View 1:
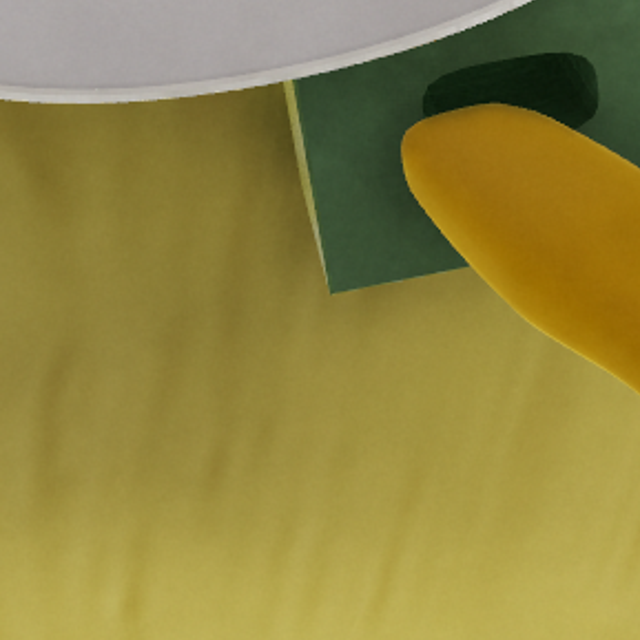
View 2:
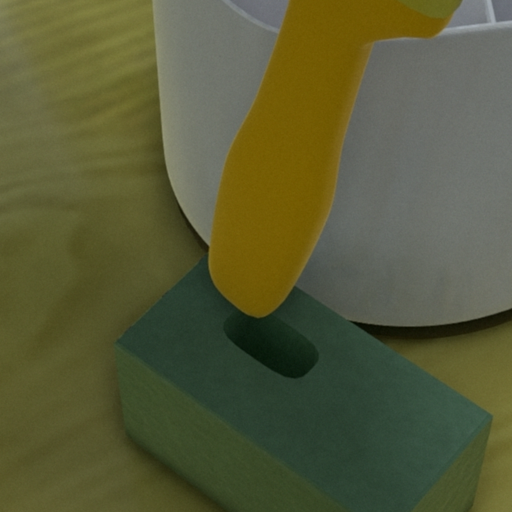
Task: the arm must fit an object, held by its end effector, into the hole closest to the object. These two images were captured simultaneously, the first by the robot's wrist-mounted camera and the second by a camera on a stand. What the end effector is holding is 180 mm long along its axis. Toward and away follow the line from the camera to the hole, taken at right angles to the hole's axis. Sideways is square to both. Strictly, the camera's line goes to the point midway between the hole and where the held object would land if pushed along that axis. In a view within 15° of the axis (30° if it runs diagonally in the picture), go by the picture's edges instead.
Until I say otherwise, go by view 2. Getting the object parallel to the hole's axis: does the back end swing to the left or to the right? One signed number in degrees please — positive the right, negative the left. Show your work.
Leading end at [240, 298]
50 mm back along its center line: [281, 173]
If it were straight, that would be at [237, 144]
The difference has a component of 43.7 px to the right
At about 5.35 px/mm, that's 43.7 / 5.35 = 8.2 mm
Its back end leans asin(8.2 / 50) = 9° that way, so its leading end points to the left
=> -9
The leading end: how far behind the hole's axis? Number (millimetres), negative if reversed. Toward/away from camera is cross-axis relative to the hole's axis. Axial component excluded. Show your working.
View 2: leading end at [240, 298], hole at [270, 341]
View 1: leading end at [449, 129], hole at [511, 101]
Let g be the gap along the axis, d the offset away from view 2's camera, and s the offset to the right in view 2
s ≈ -6.5 mm
In view 2 it looks 9.1 mm out along the axis: 0.56 g + 0.83 d + 0.01 s = 9.1
In view 1 it looks -0.5 mm out along the axis: 0.37 g - 0.86 d - 0.34 s = -0.5
Solving: g = 7.1 mm, d = 6.2 mm
=> +6.2
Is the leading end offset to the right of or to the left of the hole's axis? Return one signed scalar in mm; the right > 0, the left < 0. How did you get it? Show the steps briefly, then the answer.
Leading end at [240, 298], hole at [270, 341]
Gap along the axis ≈ 7.3 mm
Pushed straight in, it lands at [240, 317]
Its miss has a component of 29.9 px to the left
Scale that way ≈ 4.63 px/mm
Offset = 29.9 / 4.63 = 6.5 mm
=> -6.5
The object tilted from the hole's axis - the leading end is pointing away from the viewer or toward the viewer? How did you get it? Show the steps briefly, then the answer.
Leading end at [240, 298]
50 mm back along its center line: [281, 173]
If it were straight, that would be at [237, 144]
The difference has a component of 25.8 px toward the viewer
At about 4.08 px/mm, that's 25.8 / 4.08 = 6.3 mm
Its back end leans asin(6.3 / 50) = 7° that way, so its leading end points away from the viewer
=> away
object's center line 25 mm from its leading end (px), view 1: [526, 193]
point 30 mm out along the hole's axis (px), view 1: [557, 188]
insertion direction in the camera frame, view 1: [-0.24, -0.32, 0.92]
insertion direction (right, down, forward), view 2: [0.04, 0.59, 0.81]
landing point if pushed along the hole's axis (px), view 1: [440, 109]
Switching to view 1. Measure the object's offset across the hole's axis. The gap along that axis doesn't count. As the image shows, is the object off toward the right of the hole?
No
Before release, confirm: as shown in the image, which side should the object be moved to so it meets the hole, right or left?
Right
